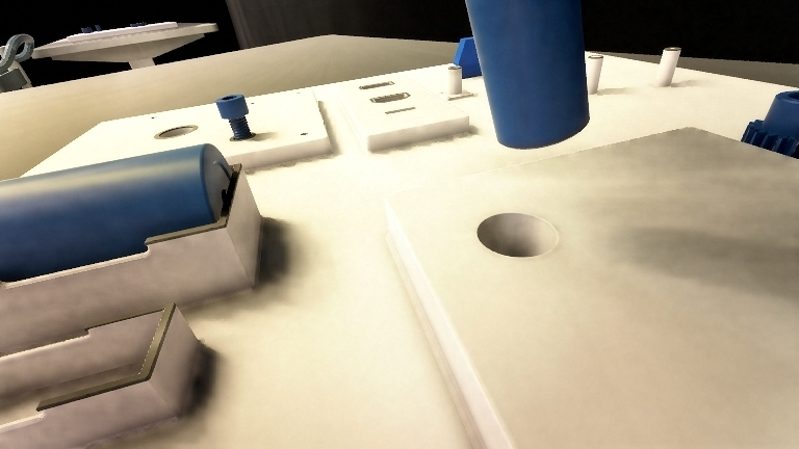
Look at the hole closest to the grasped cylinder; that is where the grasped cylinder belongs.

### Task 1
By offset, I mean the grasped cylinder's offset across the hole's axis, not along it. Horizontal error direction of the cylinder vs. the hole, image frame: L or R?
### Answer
R

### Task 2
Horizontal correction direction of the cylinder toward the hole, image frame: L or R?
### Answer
L

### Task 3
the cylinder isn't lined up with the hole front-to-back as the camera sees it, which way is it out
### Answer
back, away from the camera

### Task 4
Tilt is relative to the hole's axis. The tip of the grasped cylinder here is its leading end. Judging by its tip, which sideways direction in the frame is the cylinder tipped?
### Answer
Right

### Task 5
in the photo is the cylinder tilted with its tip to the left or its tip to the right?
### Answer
right
